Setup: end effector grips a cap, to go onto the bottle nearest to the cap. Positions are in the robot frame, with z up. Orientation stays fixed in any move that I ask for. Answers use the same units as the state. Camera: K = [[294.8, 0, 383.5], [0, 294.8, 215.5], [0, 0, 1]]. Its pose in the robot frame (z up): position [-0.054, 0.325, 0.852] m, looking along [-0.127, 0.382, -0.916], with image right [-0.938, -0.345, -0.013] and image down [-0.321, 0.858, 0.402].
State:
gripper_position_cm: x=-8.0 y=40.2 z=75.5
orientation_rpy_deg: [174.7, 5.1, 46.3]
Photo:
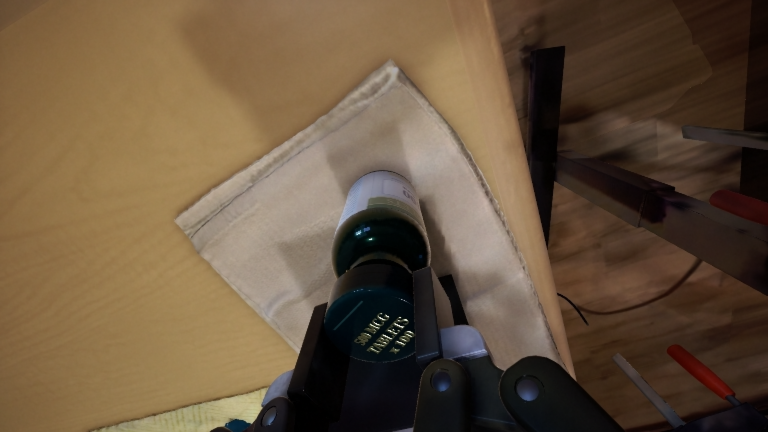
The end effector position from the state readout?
x=-8.0 y=40.2 z=75.5

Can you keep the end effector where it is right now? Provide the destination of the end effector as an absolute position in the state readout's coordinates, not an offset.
x=-8.0 y=40.2 z=75.5

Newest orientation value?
[174.7, 5.1, 46.3]

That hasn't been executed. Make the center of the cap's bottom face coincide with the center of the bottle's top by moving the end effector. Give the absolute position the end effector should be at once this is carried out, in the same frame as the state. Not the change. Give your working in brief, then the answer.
Now at x=-8.0 y=40.2 z=75.5
Move by x=0.1 y=-0.2 z=-0.5
x: -8.0 + 0.1 = -7.9
y: 40.2 - 0.2 = 40.0
z: 75.5 - 0.5 = 75.0
=> x=-7.9 y=40.0 z=75.0
